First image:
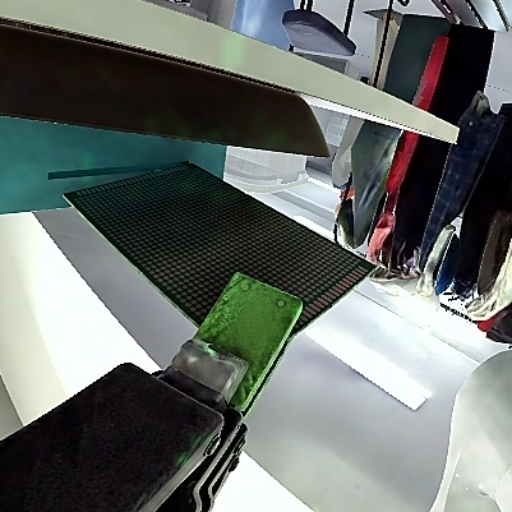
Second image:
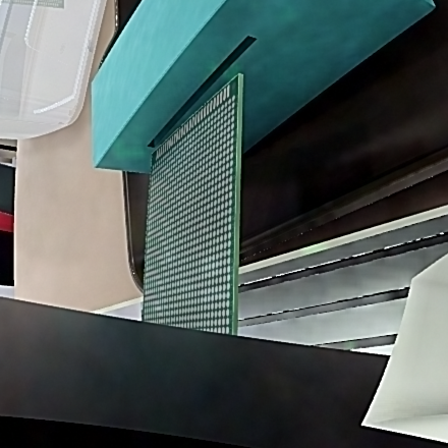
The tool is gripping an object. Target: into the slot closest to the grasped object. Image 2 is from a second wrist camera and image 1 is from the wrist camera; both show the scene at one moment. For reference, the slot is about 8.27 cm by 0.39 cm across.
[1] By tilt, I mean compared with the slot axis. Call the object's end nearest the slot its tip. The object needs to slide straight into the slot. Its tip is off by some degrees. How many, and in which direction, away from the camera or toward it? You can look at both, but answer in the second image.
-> 4 degrees, toward the camera.
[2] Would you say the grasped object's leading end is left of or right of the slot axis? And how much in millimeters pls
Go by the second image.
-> left, 2.5 mm
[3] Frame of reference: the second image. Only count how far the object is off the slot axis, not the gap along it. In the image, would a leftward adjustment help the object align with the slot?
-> No
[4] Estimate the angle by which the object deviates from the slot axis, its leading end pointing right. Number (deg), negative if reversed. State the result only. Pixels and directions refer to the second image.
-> 9
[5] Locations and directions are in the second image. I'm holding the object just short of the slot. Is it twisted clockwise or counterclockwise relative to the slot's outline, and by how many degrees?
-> Counterclockwise, 4 degrees.
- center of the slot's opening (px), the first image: [123, 169]
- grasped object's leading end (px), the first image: [133, 178]
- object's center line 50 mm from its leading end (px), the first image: [195, 222]
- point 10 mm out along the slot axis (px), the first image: [131, 175]
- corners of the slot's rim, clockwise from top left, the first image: [47, 172], [189, 161], [188, 167], [48, 179]
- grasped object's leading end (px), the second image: [189, 119]
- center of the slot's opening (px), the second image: [193, 99]
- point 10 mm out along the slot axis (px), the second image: [196, 120]
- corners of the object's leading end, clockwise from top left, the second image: [152, 153], [239, 72], [243, 74], [155, 153]
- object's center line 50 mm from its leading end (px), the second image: [183, 245]
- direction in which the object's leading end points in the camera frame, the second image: [0.01, -0.99, 0.17]
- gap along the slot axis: 9.0 mm
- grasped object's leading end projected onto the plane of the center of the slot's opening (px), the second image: [187, 100]
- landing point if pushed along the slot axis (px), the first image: [126, 172]
